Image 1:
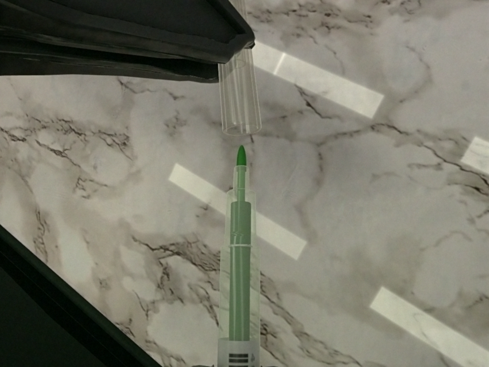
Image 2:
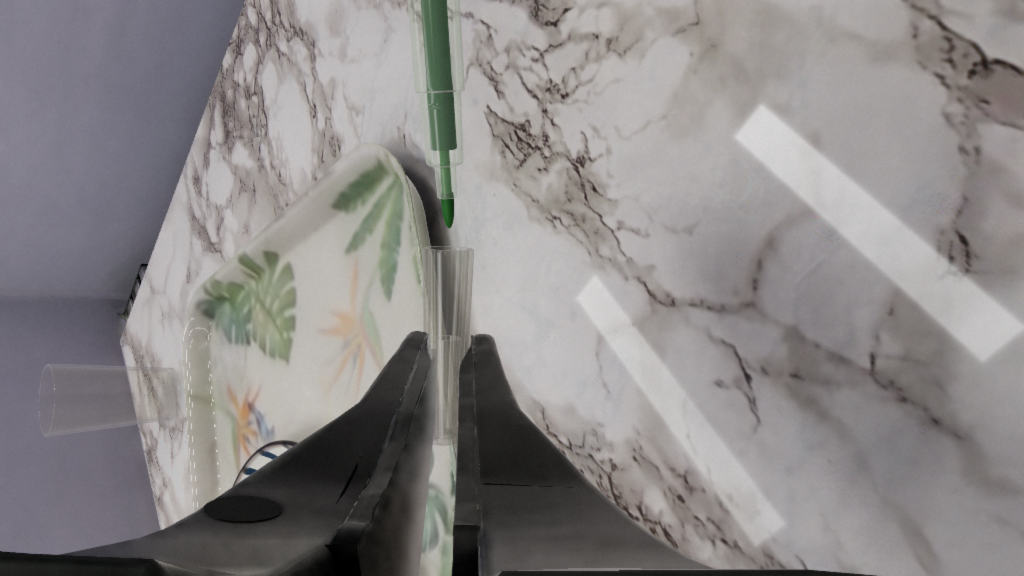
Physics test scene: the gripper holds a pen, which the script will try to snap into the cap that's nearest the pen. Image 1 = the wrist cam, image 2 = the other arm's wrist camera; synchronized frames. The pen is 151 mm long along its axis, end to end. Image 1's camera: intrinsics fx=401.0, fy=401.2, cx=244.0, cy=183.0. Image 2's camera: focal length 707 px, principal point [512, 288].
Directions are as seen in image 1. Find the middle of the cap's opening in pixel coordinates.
[242, 129]

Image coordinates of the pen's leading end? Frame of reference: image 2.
[449, 228]

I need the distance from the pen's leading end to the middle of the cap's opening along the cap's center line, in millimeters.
4

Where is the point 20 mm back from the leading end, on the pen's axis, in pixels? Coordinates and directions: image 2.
[442, 128]

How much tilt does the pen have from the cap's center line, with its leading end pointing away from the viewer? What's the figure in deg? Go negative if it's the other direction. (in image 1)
7

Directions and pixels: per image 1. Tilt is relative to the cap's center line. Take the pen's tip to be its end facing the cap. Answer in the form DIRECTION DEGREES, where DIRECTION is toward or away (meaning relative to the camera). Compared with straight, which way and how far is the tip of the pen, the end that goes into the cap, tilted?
away 7

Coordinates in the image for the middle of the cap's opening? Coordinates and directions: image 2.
[448, 248]

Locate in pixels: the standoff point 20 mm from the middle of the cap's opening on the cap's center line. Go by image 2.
[451, 149]

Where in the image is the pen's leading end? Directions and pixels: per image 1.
[241, 145]

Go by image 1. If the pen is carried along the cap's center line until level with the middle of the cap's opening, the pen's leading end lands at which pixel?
[240, 129]

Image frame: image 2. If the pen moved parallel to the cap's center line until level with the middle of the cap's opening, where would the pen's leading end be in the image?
[448, 248]

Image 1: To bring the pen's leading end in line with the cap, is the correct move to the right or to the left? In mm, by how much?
0 mm

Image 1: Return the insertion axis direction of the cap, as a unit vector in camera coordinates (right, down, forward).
[-0.10, -0.98, 0.16]

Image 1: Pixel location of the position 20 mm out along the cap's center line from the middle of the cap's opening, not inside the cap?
[249, 203]

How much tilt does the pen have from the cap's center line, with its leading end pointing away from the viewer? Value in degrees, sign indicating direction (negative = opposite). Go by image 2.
8

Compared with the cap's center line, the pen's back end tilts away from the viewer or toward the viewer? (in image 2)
toward
